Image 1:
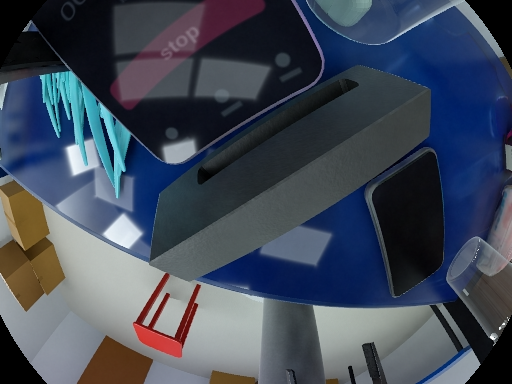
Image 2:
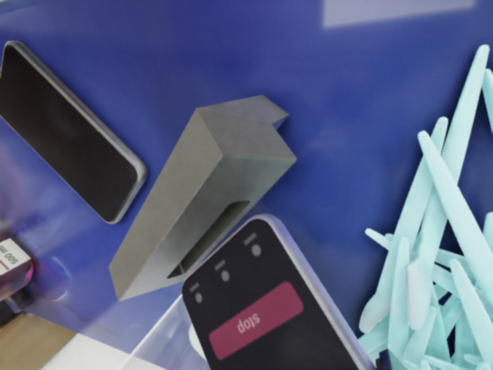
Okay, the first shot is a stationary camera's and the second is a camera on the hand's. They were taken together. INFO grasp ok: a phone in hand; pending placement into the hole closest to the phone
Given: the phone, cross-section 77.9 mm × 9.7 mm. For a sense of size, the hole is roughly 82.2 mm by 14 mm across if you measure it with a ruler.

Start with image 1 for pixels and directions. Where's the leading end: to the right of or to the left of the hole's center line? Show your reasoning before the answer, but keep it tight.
Leading end at (244, 121), hole at (275, 124)
Gap along the axis ≈ 8.6 mm
Pushed straight in, it lands at (255, 137)
Its miss has a component of 24.2 px left
Scale that way ≈ 2.4 px/mm
Offset = 24.2 / 2.4 = 10.1 mm
Final answer: left
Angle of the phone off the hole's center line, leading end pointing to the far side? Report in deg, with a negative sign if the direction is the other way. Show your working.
If it were straight, the phone would be seen about 68° from end-on
It's seen about 69° from end-on
Its rear end leans 69 - 68 = 1° to the far side, so its leading end points to the near side
Final answer: -1
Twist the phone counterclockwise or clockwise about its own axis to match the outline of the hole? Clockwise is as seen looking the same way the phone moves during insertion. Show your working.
Across its leading end, its midline runs from (182, 162) to (317, 81)
Matched to the hole, that would run from (181, 168) to (312, 79)
So it's rolled about 8° clockwise
Final answer: counterclockwise
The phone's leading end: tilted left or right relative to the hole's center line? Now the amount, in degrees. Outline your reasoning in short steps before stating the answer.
Leading end at (244, 121)
50 mm back along its center line: (163, 20)
If it were straight, that would be at (164, 19)
The difference has a component of 1.5 px left
At about 3.03 px/mm, that's 1.5 / 3.03 = 0.5 mm
Its rear end leans asin(0.5 / 50) = 1° that way, so its leading end points right
Final answer: 1 degree right
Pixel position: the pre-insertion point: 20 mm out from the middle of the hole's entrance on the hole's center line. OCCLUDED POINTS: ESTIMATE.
(250, 84)
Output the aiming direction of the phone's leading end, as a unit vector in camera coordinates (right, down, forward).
[0.51, 0.57, 0.64]
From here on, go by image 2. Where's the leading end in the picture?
(219, 248)
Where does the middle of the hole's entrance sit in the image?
(203, 244)
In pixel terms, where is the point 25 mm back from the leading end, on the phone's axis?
(241, 292)
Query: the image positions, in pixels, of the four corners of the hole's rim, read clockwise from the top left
(231, 202), (252, 200), (184, 273), (165, 279)
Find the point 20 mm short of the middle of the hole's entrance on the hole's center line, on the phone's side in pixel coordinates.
(218, 277)
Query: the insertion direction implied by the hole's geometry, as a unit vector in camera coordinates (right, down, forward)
[-0.46, -0.78, 0.43]
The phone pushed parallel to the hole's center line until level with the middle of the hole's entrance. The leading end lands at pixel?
(212, 234)
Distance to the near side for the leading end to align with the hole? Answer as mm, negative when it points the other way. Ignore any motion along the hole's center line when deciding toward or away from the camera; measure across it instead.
-7.6
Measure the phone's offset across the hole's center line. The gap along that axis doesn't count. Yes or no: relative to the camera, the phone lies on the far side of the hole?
No
